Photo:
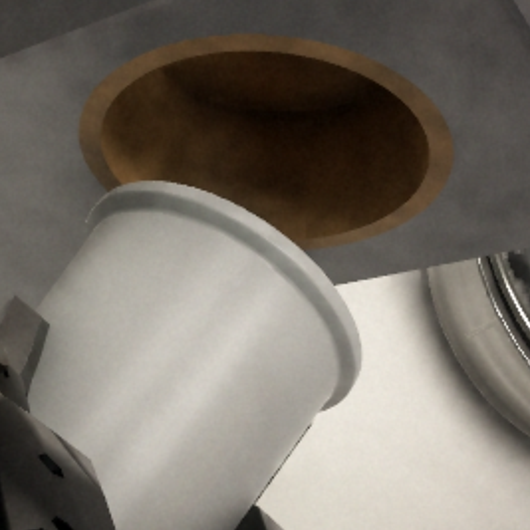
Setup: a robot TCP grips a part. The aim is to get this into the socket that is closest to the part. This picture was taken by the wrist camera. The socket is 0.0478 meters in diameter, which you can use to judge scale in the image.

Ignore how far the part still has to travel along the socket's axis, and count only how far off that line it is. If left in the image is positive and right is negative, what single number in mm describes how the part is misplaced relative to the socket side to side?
+3.6 mm

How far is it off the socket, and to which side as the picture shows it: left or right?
3.6 mm to the left

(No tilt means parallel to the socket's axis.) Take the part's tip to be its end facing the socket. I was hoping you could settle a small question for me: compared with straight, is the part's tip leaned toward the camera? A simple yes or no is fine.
No

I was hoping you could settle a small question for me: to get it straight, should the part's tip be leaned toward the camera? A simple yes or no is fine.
Yes

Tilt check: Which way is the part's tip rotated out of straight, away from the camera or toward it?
The tip is rotated 7° away from the camera.

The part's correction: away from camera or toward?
Toward the camera.

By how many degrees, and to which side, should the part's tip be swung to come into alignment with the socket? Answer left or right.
25 degrees, left
